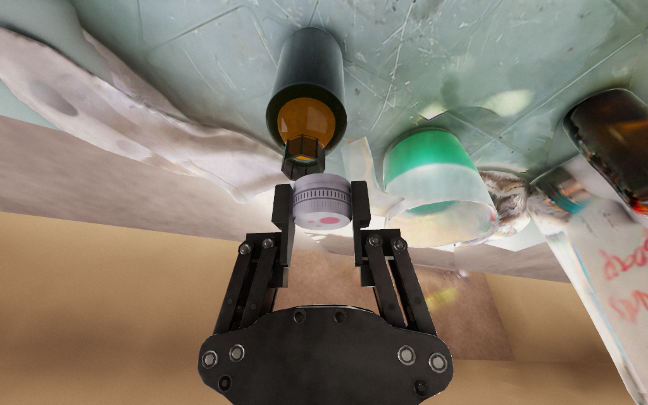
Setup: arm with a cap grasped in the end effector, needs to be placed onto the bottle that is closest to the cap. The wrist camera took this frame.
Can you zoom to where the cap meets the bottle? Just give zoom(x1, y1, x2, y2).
zoom(220, 110, 380, 270)
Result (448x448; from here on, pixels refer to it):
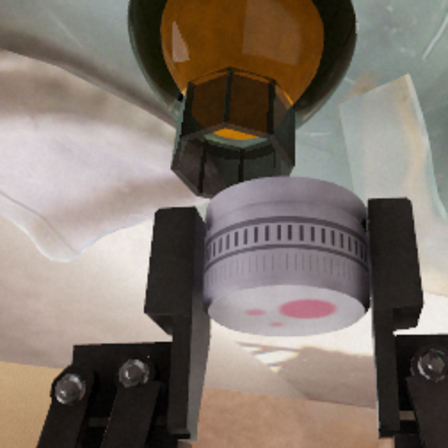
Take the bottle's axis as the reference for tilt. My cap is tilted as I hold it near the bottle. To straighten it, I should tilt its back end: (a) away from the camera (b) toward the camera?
b
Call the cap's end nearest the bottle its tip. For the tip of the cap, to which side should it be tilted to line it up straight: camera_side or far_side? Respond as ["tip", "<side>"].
["tip", "far_side"]
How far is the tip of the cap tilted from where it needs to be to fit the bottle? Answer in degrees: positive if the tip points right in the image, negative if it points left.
-2°
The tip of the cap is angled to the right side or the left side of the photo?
It is angled to the left side.
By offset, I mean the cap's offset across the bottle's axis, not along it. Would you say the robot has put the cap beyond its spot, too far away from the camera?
No
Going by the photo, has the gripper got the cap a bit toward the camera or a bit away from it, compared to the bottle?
A bit toward the camera, 0.9 mm.
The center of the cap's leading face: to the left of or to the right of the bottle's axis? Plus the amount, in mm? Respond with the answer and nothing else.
10.4 mm right
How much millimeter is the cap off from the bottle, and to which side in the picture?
10.4 mm to the right
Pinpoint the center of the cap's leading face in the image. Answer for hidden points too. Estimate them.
[286, 217]
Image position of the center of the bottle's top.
[232, 167]
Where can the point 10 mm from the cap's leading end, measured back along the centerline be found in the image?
[286, 268]
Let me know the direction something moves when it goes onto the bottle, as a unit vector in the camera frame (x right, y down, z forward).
[0.01, -0.83, 0.55]
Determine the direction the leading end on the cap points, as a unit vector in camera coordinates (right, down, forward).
[0.00, -0.91, 0.40]
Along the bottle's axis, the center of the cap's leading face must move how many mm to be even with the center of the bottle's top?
11.8 mm
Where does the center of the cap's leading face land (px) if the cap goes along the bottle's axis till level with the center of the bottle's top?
[287, 168]
